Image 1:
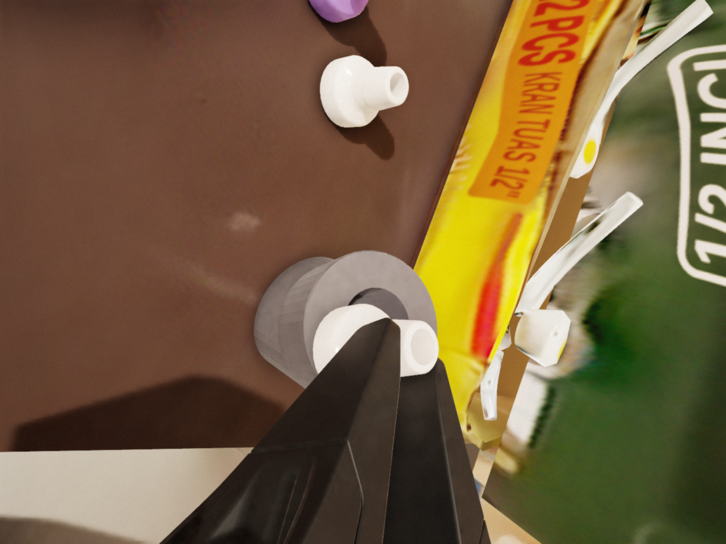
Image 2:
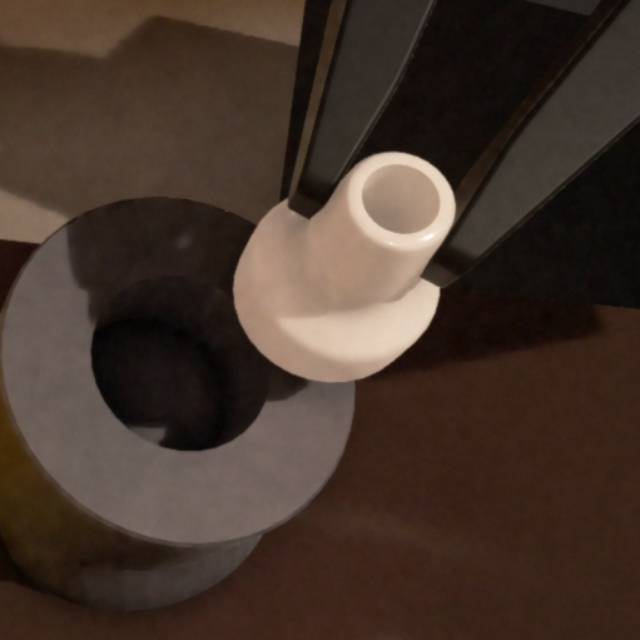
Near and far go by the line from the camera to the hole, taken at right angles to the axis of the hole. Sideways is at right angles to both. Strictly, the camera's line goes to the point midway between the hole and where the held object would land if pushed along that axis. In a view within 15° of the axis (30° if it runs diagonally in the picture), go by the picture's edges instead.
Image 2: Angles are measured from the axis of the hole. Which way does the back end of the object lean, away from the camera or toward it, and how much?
Toward the camera, 8 degrees.
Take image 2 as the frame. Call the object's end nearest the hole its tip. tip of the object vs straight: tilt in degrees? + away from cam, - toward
+8°
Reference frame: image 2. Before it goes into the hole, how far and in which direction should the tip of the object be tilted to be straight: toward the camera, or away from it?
8° toward the camera
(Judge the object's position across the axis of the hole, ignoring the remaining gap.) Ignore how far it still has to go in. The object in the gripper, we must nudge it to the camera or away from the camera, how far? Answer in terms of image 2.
To the camera, 16.8 mm.
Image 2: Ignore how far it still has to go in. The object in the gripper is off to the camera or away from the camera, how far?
Away from the camera, 16.8 mm.
